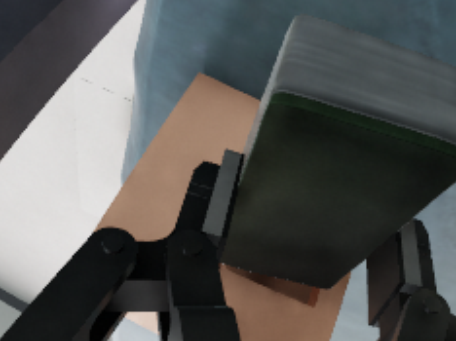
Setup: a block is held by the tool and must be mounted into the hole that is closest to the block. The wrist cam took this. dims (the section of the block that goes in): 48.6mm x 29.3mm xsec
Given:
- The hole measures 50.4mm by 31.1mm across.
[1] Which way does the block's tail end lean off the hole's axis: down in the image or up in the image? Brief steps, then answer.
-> Leading end at (276, 244)
50 mm back along its center line: (311, 193)
If it were straight, that would be at (321, 179)
The difference has a component of 15.0 px down in the image
At about 2.61 px/mm, that's 15.0 / 2.61 = 5.7 mm
Its tail end leans asin(5.7 / 50) = 7° that way, so its leading end points up in the image
Answer: Down
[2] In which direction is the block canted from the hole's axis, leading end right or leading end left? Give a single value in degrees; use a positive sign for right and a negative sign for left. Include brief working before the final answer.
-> Leading end at (276, 244)
50 mm back along its center line: (311, 193)
If it were straight, that would be at (321, 179)
The difference has a component of 9.6 px left
At about 2.96 px/mm, that's 9.6 / 2.96 = 3.2 mm
Its tail end leans asin(3.2 / 50) = 4° that way, so its leading end points right
Answer: 4
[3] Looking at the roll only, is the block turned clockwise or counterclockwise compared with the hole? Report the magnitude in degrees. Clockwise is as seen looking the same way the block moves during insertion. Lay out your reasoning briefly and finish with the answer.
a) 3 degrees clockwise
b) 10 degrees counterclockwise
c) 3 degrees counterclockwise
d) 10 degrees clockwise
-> Across its leading end, its midline runs from (220, 228) to (332, 259)
Matched to the hole, that would run from (223, 219) to (329, 268)
So it's rolled about 10° counterclockwise
Answer: b
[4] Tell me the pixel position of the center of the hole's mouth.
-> (269, 251)
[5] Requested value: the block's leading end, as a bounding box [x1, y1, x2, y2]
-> [213, 201, 329, 289]
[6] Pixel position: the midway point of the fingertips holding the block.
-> (309, 205)
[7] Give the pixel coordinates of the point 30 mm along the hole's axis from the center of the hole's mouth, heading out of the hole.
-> (292, 218)
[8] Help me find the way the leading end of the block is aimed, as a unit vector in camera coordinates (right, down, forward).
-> [-0.26, 0.51, 0.82]
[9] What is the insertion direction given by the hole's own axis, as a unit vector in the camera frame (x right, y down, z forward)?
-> [-0.32, 0.59, 0.74]
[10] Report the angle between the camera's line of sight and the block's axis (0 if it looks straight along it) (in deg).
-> 23
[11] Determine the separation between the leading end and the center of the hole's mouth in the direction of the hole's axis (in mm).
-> 7.6
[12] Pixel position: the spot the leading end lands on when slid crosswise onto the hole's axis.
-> (275, 244)
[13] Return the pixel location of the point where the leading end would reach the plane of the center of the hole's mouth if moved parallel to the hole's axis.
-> (271, 252)
